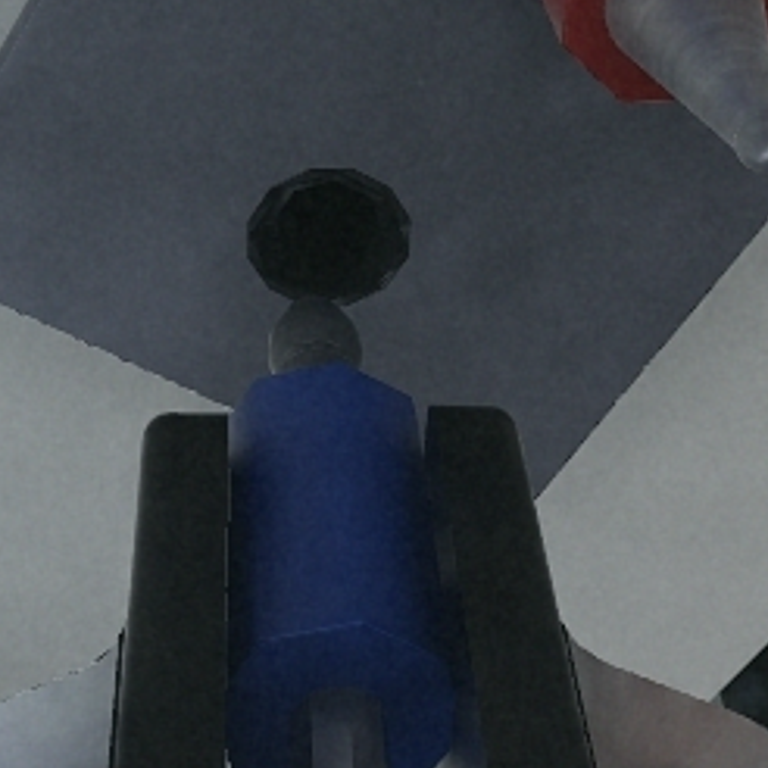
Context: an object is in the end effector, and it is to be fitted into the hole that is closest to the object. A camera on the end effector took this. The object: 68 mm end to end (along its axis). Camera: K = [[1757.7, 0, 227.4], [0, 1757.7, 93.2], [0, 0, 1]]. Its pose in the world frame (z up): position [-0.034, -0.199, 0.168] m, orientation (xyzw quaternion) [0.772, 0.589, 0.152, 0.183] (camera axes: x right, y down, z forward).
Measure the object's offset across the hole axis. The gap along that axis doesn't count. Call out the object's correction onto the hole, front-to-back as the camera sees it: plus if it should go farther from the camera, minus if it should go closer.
-3 mm
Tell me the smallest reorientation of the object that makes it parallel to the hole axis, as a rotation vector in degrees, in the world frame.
[-1, 0, 0]
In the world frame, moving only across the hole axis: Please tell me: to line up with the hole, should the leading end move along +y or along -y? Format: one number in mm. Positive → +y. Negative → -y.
3
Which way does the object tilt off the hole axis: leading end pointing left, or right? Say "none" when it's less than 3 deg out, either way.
none
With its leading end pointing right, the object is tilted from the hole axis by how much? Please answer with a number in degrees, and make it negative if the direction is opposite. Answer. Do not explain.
1
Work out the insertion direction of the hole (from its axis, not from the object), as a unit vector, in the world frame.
[0.00, 0.00, -1.00]
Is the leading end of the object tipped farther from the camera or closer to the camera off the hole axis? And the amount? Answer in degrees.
0 deg
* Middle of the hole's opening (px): (328, 238)
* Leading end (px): (312, 317)
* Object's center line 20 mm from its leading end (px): (322, 463)
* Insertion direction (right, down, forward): [-0.02, -0.46, 0.89]
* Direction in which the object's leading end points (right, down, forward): [0.01, -0.46, 0.89]
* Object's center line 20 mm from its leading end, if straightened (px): (328, 463)
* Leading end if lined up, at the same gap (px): (335, 290)
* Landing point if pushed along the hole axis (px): (307, 264)
